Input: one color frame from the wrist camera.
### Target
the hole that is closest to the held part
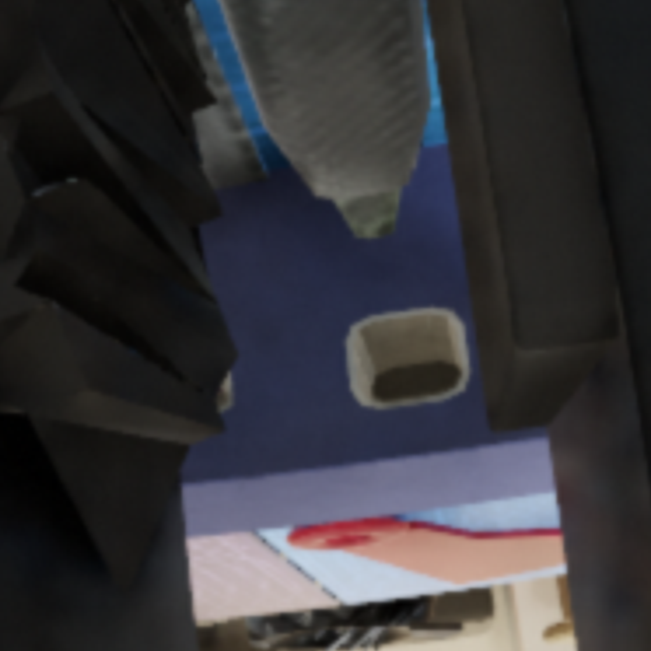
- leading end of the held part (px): (375, 234)
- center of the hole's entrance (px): (407, 357)
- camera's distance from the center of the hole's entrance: 13.2 cm
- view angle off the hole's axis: 19°
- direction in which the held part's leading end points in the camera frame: [0.11, 0.41, 0.91]
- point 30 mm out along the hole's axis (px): (376, 252)
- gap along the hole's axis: 16.7 mm
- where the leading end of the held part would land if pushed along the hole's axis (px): (391, 293)

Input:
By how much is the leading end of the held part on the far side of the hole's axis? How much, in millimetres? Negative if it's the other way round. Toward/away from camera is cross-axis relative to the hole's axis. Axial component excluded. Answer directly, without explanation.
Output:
8.3

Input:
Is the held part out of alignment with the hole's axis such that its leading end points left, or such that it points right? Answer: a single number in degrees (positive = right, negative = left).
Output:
-1

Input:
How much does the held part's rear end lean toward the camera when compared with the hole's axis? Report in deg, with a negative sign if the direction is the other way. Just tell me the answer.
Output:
1
